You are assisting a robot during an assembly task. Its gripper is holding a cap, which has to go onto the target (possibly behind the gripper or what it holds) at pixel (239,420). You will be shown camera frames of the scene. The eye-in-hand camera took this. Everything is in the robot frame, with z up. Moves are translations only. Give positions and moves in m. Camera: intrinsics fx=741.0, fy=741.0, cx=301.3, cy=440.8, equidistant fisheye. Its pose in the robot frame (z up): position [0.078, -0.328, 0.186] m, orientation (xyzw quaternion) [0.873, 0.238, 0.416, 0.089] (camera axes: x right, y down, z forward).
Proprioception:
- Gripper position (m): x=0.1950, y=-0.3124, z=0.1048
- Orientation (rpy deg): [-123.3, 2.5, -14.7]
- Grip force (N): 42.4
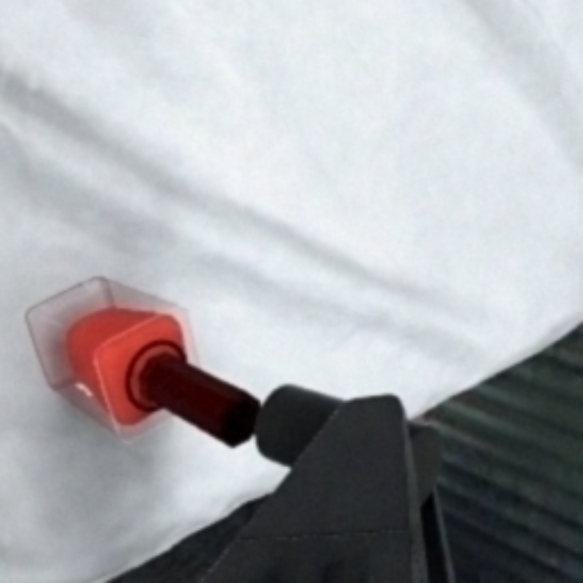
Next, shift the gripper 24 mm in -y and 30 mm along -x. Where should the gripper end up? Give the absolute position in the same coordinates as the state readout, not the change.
x=0.1650, y=-0.3364, z=0.1048
